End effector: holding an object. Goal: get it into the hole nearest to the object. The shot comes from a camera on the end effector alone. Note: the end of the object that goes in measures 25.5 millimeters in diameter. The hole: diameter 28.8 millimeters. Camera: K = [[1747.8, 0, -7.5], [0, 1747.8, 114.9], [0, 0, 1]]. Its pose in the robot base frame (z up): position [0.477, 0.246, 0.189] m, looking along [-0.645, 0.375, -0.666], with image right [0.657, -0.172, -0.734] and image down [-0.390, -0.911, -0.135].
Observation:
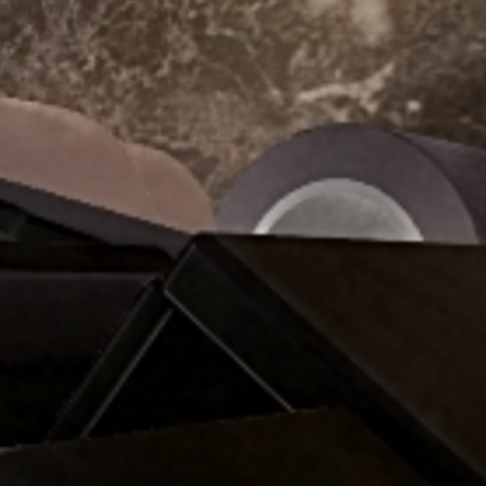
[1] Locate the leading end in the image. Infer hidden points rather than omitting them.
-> x=130, y=246

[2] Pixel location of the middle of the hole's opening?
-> x=330, y=300

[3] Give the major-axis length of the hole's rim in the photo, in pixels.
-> 218 px

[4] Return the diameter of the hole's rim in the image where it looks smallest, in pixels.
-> 177 px

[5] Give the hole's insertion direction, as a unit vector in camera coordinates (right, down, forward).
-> [0.73, 0.14, 0.67]

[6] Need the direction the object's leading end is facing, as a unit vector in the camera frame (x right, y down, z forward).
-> [0.57, 0.08, 0.81]

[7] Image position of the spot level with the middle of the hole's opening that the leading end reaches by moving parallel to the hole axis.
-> x=294, y=267

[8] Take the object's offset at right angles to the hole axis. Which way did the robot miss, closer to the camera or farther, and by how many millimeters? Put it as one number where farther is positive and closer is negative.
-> +6.4 mm

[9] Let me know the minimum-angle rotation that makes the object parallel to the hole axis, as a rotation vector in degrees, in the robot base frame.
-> [-8, -10, 0]

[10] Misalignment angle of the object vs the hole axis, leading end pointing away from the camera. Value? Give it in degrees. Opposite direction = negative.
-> 13

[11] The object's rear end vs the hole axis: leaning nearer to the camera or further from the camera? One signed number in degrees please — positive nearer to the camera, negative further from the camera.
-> 13

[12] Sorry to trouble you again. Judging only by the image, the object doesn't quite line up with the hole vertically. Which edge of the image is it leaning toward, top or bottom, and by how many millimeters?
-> Top, 3.9 mm

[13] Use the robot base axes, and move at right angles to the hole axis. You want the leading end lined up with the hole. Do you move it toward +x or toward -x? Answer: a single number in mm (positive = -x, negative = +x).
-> -4.2

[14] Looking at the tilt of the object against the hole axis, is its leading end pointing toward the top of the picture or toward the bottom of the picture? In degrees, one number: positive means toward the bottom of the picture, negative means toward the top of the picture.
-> -3

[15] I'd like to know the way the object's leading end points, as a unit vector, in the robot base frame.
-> [-0.18, 0.13, -0.97]

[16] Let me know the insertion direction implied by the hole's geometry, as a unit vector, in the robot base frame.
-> [0.00, 0.00, -1.00]

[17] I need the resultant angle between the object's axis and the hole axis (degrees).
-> 13 degrees
